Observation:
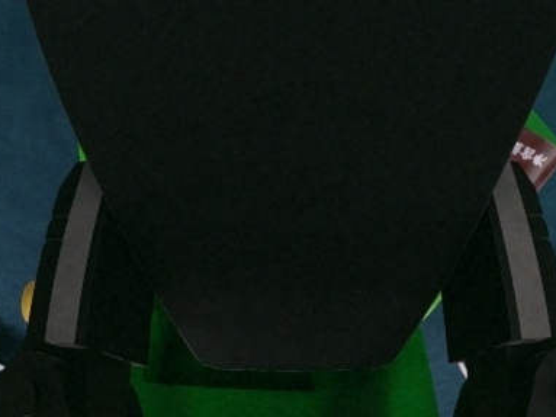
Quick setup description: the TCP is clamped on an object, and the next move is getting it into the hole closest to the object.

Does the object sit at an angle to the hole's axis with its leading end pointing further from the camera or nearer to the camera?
Further
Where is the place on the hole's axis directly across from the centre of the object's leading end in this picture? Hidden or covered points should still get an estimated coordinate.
(235, 336)
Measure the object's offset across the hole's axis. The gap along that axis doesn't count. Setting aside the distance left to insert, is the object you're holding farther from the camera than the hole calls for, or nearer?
Farther
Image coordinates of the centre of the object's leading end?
(296, 334)
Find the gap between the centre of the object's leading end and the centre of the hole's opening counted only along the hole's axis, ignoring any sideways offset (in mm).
8.3 mm
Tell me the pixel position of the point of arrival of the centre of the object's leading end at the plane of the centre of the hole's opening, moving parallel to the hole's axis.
(292, 346)
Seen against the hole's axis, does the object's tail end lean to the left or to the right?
Left
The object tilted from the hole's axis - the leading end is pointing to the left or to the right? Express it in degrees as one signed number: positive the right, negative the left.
8
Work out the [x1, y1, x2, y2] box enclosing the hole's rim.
[140, 309, 328, 391]
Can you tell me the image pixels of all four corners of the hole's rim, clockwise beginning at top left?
(153, 309), (322, 319), (328, 391), (140, 381)
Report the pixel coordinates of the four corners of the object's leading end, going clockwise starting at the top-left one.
(223, 298), (368, 298), (376, 371), (216, 371)
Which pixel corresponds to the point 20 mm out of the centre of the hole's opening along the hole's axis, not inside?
(235, 315)
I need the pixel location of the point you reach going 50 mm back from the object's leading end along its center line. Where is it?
(296, 212)
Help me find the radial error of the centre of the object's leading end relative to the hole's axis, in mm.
17.5 mm
